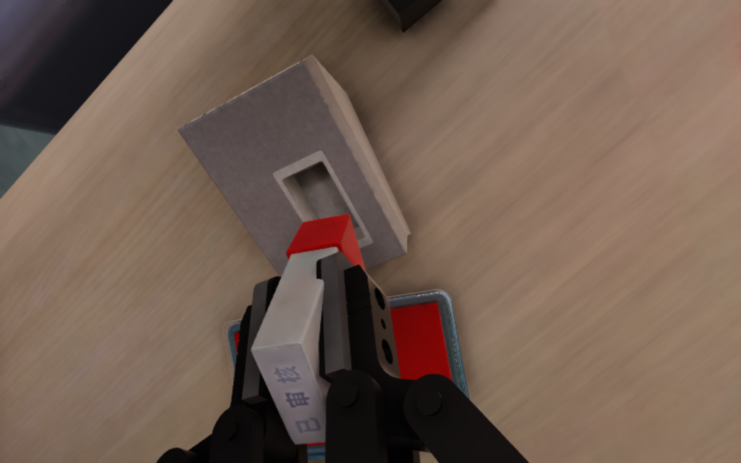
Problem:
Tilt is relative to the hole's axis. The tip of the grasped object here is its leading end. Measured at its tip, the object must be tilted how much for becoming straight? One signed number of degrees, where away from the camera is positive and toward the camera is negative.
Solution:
-2°
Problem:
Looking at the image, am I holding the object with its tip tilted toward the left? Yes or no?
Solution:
No
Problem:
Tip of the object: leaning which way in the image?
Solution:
Right
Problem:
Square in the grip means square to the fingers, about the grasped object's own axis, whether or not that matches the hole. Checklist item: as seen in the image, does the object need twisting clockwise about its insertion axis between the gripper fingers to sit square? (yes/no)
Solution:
No
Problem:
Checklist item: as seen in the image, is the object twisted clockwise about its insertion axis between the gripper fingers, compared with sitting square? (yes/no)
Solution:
Yes
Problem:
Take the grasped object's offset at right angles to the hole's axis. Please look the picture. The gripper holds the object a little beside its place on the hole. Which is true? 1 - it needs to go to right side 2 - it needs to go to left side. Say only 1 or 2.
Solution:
2
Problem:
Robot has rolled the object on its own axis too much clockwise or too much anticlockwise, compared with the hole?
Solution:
clockwise
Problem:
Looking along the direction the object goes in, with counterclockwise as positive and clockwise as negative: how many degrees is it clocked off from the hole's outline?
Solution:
-13°
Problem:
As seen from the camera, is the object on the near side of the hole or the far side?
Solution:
far
